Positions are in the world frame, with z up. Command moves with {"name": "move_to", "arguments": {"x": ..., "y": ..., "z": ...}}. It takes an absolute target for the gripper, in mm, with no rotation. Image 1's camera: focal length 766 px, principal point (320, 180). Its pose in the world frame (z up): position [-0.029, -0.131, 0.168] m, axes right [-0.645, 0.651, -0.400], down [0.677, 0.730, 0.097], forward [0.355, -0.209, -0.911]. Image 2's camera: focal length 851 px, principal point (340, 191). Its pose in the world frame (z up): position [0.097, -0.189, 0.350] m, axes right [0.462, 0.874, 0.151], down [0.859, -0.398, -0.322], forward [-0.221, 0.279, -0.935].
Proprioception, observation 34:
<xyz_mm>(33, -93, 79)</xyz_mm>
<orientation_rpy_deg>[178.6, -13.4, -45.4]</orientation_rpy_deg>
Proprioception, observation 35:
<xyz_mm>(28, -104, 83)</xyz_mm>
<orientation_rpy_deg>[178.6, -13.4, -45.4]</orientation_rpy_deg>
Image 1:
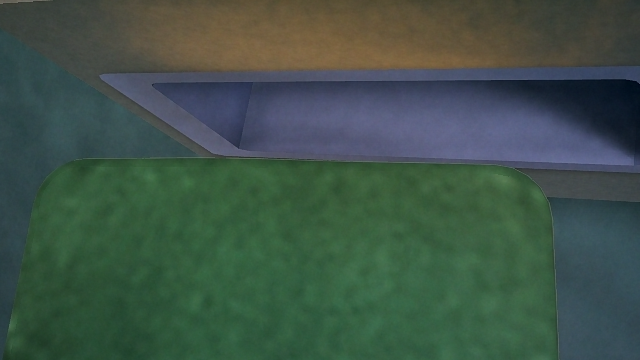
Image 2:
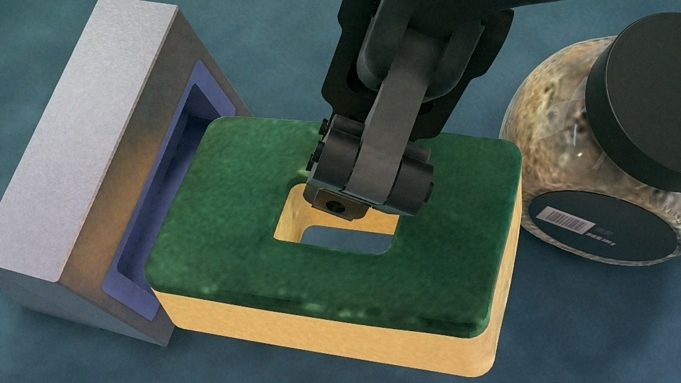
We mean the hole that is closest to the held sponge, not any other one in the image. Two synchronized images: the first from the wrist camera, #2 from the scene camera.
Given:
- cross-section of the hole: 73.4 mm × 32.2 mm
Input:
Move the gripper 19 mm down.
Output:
{"name": "move_to", "arguments": {"x": 28, "y": -104, "z": 64}}

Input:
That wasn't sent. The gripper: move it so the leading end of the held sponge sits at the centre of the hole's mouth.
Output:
{"name": "move_to", "arguments": {"x": 14, "y": -103, "z": 72}}
